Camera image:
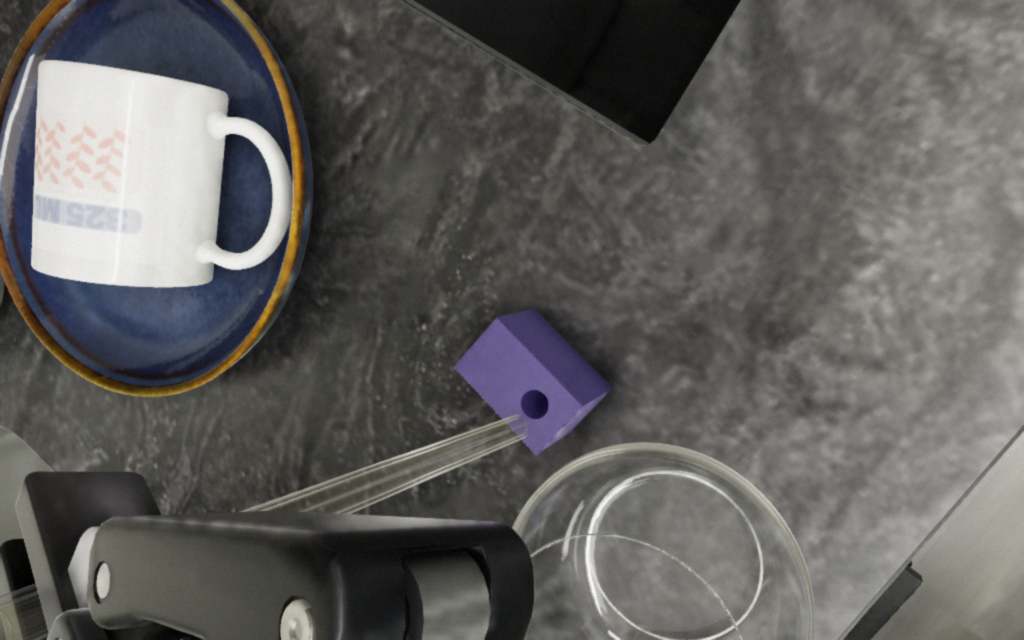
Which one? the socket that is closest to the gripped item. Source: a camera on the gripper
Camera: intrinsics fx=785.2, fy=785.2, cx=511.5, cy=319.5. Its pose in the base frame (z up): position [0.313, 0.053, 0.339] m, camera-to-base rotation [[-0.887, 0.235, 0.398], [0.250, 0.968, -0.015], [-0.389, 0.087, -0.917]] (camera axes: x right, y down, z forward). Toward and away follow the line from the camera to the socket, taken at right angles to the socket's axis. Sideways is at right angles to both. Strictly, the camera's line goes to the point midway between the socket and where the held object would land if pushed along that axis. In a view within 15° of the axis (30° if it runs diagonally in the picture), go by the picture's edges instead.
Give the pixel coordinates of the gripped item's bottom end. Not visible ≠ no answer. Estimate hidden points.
(517, 427)
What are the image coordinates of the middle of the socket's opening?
(534, 404)
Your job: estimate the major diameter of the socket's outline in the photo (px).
30
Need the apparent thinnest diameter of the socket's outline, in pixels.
27
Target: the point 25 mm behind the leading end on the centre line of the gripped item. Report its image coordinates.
(491, 437)
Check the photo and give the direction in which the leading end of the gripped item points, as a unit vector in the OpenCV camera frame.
[0.40, -0.03, 0.92]
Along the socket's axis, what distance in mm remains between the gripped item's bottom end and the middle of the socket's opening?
9 mm
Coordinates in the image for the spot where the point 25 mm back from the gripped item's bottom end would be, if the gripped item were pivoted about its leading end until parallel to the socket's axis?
(492, 441)
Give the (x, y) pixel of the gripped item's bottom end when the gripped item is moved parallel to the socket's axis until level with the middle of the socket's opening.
(525, 422)
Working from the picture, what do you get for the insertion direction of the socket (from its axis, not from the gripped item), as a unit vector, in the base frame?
[0.00, 0.00, -1.00]
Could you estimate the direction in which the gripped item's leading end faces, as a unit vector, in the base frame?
[0.00, 0.06, -1.00]
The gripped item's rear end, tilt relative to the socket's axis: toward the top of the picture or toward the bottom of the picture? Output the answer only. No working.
up
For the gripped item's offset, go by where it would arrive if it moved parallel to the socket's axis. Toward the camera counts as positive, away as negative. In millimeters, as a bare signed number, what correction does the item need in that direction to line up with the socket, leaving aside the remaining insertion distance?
7
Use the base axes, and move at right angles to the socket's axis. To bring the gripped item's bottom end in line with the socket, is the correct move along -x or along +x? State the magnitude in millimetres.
6 mm -x
